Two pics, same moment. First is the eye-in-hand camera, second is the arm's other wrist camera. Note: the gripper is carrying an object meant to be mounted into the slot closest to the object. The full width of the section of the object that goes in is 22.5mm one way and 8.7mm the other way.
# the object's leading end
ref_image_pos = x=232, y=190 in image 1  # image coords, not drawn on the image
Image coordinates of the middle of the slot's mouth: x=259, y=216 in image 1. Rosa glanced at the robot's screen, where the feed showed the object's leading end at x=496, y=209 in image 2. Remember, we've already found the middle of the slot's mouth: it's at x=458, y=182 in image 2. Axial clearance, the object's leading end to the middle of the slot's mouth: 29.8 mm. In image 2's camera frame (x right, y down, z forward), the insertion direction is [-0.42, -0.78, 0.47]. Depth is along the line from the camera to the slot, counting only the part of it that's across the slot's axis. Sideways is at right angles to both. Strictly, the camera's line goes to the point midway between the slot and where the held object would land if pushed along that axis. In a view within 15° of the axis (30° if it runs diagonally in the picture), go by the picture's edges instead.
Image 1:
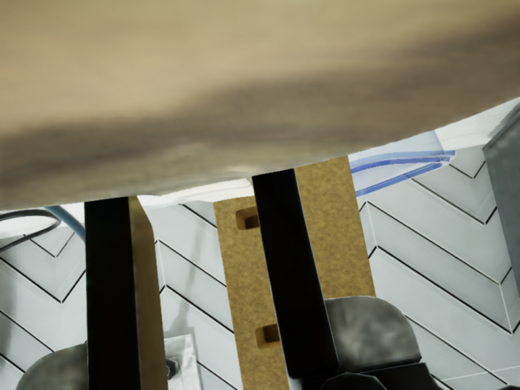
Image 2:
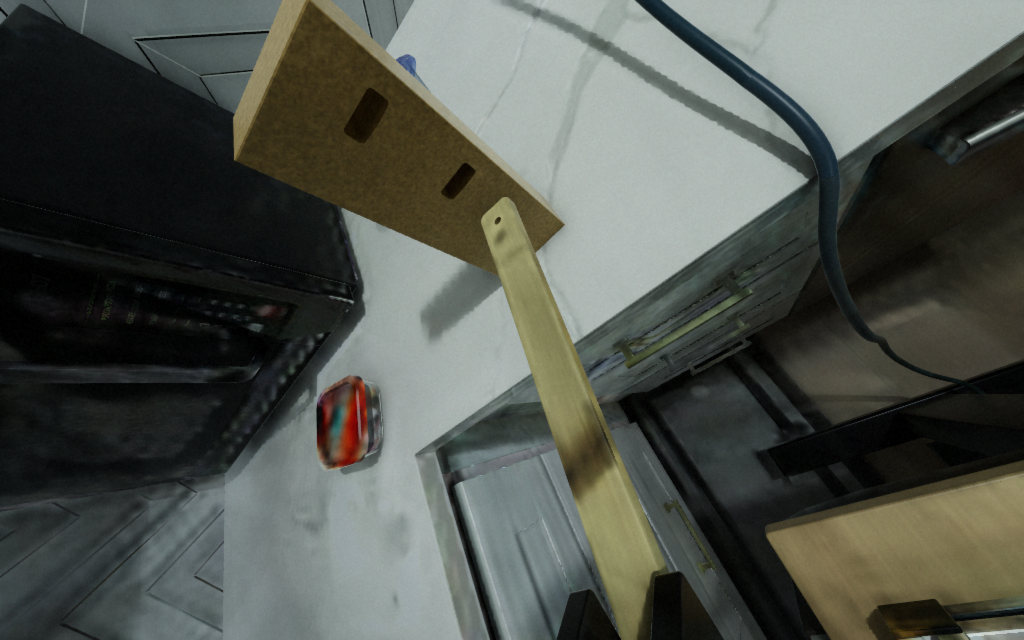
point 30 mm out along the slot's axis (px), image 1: x=252, y=209
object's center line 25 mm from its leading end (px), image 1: x=230, y=188
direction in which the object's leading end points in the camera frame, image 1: [-0.01, 0.03, 1.00]
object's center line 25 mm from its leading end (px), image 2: x=507, y=236
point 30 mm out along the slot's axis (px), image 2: x=475, y=211
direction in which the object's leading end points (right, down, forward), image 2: [-0.26, -0.81, 0.53]
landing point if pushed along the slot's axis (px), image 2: x=478, y=181
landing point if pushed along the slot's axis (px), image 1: x=241, y=198
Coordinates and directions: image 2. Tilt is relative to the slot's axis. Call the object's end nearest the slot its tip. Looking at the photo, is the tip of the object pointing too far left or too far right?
It's pointing too far right.
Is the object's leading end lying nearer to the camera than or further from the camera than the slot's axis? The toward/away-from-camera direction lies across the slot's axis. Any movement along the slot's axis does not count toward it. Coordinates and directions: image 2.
further
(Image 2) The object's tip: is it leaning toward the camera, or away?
away
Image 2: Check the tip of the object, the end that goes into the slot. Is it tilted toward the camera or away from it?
Away from it
